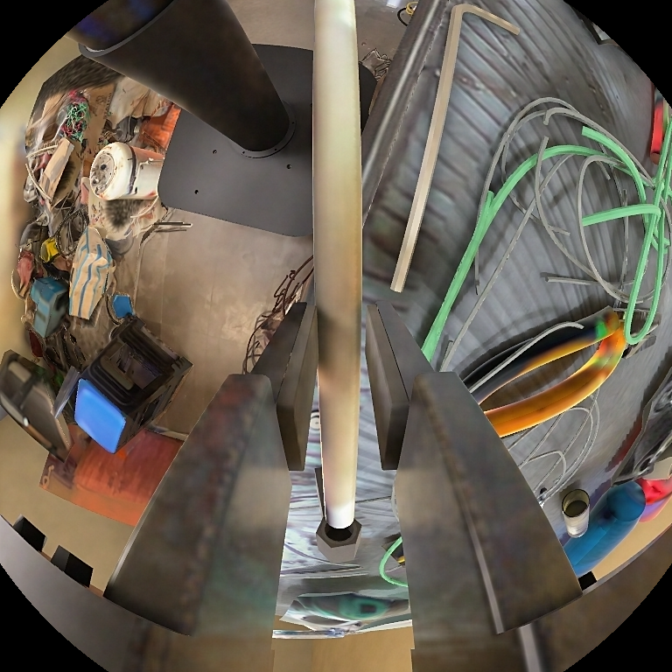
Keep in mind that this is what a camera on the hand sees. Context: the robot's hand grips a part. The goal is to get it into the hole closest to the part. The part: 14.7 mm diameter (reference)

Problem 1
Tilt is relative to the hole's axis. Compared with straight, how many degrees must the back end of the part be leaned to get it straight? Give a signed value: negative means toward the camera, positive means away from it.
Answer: -4°

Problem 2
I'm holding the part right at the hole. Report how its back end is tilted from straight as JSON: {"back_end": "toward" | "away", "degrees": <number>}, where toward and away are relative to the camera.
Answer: {"back_end": "away", "degrees": 4}

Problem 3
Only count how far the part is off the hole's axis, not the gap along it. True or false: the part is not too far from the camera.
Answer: False
